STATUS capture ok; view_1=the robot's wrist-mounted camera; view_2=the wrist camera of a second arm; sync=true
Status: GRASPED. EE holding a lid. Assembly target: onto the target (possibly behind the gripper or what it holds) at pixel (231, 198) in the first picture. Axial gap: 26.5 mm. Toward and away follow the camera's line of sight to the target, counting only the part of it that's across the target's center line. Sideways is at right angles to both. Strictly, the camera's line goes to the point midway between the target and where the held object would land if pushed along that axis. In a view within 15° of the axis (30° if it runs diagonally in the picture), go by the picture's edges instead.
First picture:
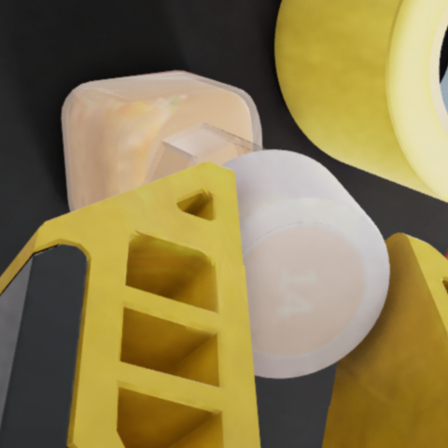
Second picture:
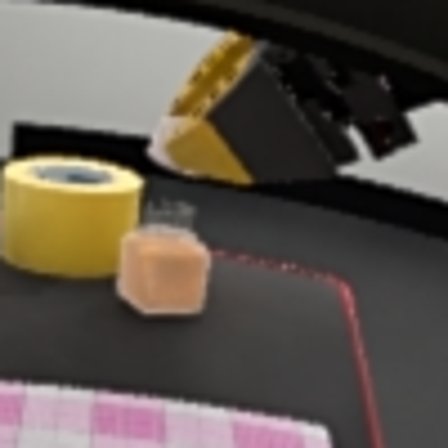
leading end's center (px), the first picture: (263, 234)
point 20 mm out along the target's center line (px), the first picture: (284, 227)
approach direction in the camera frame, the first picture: [-0.50, -0.11, 0.86]
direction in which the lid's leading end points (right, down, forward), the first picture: [-0.30, -0.26, 0.92]
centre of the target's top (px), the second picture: (170, 207)
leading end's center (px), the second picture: (179, 161)
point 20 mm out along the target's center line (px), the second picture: (174, 169)
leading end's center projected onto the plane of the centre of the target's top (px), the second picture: (173, 212)
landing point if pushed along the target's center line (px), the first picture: (194, 195)
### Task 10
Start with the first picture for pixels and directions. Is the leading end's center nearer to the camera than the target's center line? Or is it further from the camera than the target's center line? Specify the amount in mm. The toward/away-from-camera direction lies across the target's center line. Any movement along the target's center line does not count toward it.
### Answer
6.9 mm nearer
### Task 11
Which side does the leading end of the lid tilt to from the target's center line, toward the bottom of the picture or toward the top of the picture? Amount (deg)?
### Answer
13.8° up
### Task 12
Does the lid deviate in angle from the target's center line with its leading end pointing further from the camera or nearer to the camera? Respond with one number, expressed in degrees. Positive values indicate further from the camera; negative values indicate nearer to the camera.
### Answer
6.2
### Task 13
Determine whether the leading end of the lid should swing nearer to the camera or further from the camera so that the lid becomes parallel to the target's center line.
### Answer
nearer
